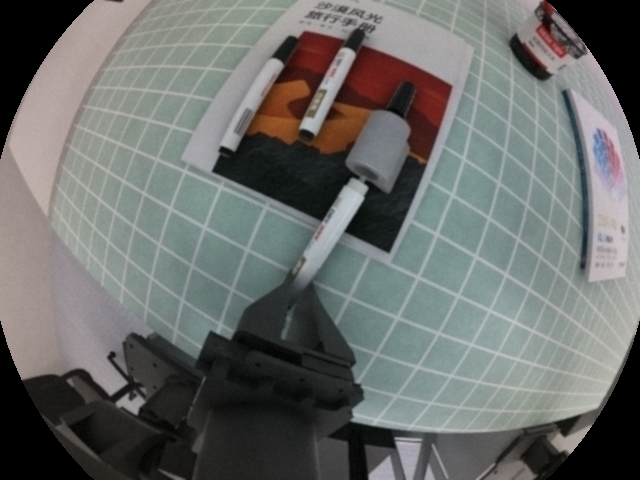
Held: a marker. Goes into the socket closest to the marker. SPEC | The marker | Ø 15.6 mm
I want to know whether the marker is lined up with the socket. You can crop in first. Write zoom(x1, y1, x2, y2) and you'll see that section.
zoom(280, 140, 400, 260)
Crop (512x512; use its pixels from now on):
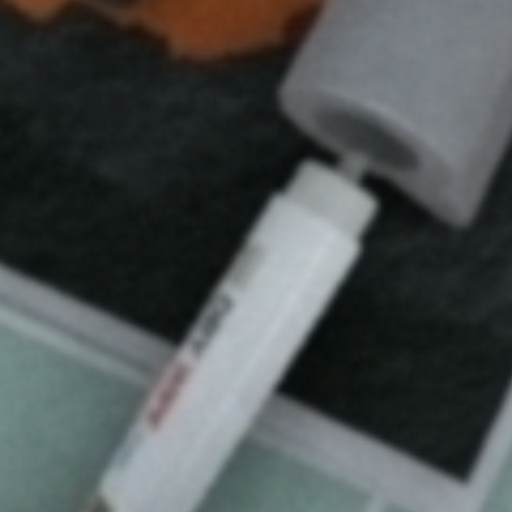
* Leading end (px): (360, 151)
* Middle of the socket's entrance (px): (366, 140)
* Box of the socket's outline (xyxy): [312, 107, 421, 170]
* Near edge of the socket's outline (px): (374, 123)
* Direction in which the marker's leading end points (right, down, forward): [0.51, -0.83, -0.21]
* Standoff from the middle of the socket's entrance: 2 mm
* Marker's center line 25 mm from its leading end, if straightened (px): (292, 287)
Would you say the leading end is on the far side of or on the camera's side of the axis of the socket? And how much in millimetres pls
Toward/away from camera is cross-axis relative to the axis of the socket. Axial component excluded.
Can't tell exactly from this view: somewhere between 8 mm to the camera's side and 3 mm to the far side. I'd look again from closer, or from another side.
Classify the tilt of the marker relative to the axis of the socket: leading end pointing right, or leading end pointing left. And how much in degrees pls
5 degrees right
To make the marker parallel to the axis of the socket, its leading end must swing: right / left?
Left
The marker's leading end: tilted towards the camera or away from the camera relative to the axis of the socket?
Towards
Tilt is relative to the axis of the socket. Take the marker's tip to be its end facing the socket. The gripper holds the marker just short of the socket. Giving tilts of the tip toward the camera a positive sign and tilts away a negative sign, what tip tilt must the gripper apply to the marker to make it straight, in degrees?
-8°
